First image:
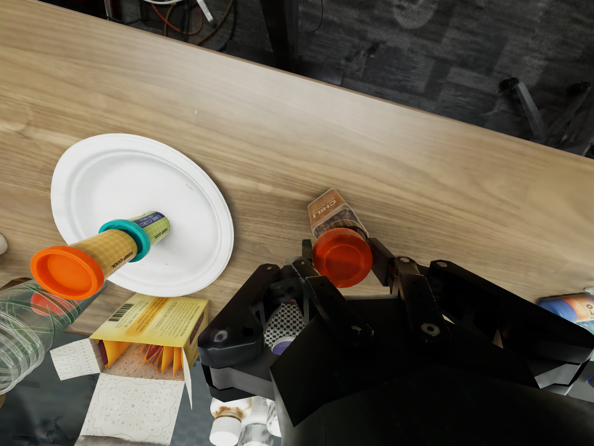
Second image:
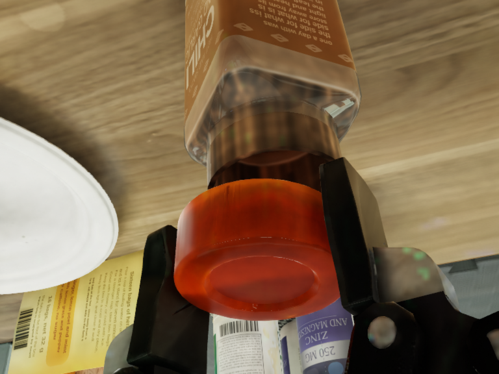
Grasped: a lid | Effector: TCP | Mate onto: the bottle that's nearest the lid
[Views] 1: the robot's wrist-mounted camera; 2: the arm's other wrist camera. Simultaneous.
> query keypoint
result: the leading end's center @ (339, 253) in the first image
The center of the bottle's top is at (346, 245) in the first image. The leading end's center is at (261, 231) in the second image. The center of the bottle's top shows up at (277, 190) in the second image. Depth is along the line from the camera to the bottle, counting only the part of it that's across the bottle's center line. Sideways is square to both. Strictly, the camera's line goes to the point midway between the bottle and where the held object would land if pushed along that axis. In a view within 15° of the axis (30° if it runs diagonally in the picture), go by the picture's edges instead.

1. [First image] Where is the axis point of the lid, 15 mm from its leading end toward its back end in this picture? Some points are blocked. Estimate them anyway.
(343, 262)

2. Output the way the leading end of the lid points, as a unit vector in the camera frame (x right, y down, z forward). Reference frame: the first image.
[0.02, -0.27, 0.96]

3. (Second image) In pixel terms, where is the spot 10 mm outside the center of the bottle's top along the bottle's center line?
(281, 223)

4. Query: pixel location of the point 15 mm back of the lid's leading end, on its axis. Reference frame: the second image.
(261, 281)

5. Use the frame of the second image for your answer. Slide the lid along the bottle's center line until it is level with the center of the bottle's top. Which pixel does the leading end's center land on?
(258, 205)

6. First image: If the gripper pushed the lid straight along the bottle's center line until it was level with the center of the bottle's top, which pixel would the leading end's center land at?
(337, 248)

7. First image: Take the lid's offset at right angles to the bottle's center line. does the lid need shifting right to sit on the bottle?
yes

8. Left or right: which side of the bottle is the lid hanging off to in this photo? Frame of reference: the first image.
left

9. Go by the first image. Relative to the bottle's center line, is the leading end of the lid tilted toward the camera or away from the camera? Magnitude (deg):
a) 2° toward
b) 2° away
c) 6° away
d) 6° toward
c

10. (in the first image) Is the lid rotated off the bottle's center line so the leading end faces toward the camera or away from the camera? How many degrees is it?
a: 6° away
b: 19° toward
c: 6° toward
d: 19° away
a
